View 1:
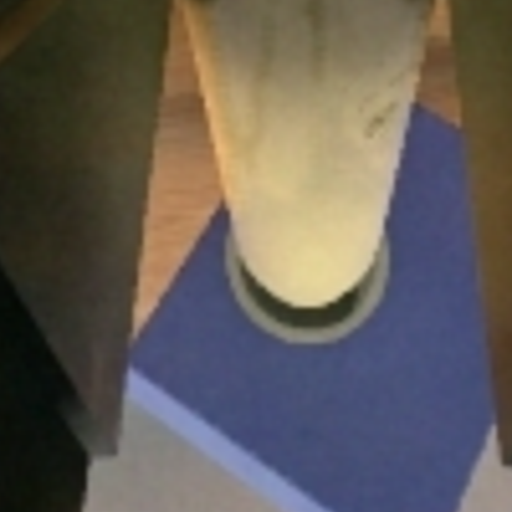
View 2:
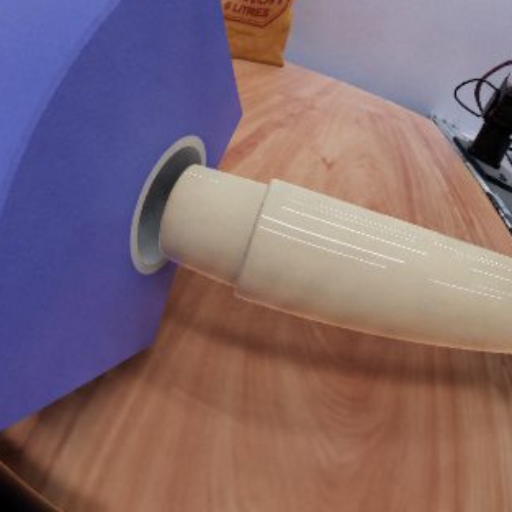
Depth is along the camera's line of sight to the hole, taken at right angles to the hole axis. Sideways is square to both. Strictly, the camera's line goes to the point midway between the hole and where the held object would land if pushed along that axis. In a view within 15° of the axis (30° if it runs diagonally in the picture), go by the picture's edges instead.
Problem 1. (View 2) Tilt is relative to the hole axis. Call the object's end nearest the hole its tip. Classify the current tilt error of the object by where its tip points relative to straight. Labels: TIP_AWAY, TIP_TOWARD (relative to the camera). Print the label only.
TIP_TOWARD
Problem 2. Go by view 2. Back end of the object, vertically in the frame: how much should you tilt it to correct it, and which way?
3°, down
